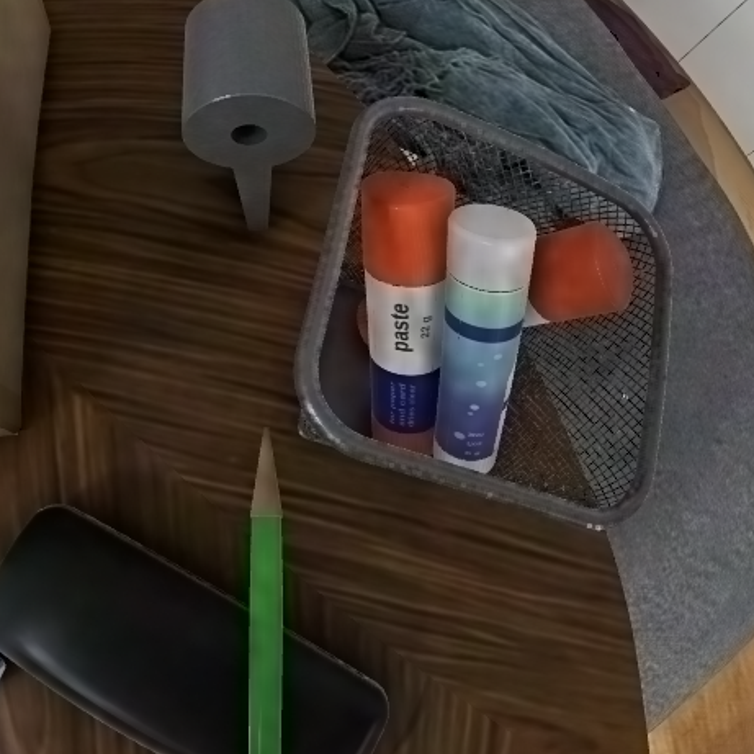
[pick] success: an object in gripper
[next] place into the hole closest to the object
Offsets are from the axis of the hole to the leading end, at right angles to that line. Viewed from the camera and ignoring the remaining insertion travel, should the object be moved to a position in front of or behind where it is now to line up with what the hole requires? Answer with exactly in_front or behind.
in_front

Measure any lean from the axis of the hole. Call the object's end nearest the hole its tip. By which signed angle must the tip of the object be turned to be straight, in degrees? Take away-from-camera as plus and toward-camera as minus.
-3.6°

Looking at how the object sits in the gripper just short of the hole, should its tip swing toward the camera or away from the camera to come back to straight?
Its tip should swing 3.6° toward the camera.

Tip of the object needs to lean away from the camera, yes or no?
No

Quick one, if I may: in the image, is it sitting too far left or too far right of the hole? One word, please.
right

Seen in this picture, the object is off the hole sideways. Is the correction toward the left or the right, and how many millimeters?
Toward the left, 3 mm

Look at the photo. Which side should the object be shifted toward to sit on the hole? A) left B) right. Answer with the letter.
A
